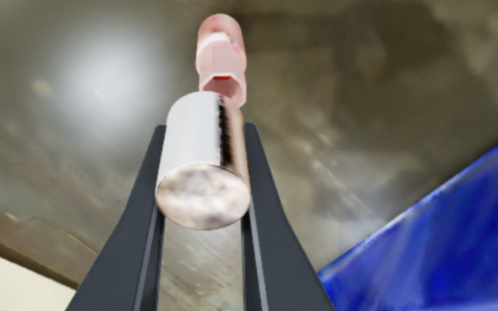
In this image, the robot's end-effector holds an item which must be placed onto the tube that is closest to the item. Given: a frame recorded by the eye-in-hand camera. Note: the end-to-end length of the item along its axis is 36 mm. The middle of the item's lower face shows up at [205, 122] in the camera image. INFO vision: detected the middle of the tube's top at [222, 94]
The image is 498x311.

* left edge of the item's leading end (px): [167, 122]
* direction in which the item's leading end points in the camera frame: [0.04, -0.55, 0.83]
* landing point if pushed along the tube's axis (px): [206, 84]
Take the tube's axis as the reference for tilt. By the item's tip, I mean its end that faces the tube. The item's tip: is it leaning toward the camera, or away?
toward
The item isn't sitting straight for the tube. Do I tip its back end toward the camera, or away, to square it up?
Toward
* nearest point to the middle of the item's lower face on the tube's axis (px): [224, 133]
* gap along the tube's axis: 30.2 mm
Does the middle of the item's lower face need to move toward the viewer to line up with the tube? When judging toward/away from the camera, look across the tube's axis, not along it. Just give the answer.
no
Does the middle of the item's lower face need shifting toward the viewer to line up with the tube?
no
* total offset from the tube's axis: 8.1 mm
